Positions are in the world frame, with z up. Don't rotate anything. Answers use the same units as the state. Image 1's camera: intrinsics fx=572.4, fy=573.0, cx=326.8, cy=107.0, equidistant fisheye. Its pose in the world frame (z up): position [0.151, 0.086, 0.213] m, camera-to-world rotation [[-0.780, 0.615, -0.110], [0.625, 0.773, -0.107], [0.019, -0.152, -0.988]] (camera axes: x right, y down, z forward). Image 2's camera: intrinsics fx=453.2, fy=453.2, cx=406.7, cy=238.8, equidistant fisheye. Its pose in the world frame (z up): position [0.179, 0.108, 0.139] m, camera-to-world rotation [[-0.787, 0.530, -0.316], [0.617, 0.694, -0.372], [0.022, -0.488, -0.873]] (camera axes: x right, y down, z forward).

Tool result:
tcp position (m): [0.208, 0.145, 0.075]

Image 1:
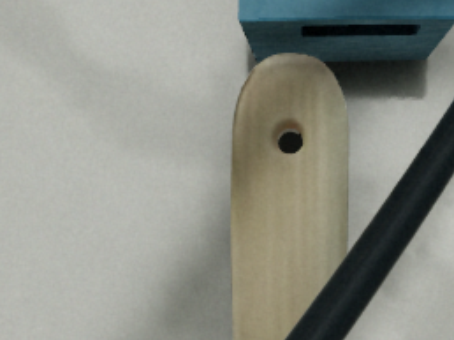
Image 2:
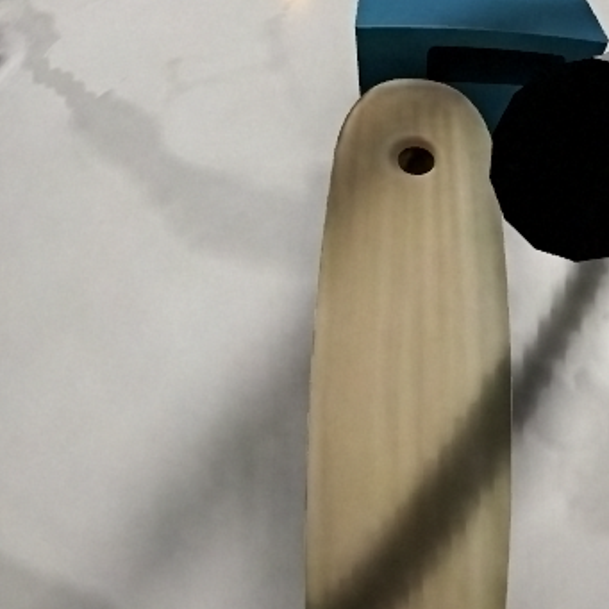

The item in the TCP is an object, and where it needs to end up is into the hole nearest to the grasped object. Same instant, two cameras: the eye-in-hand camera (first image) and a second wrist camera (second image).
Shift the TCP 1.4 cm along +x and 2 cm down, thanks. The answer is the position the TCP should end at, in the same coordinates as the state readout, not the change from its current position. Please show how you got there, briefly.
Now at [0.208, 0.145, 0.075]
Move by [0.014, 0.000, -0.020]
x: 0.208 + 0.014 = 0.222
y: 0.145 + 0.000 = 0.145
z: 0.075 - 0.020 = 0.055
So: [0.222, 0.145, 0.055]
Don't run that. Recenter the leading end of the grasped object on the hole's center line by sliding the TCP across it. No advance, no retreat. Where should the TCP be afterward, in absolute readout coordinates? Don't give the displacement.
[0.195, 0.155, 0.078]
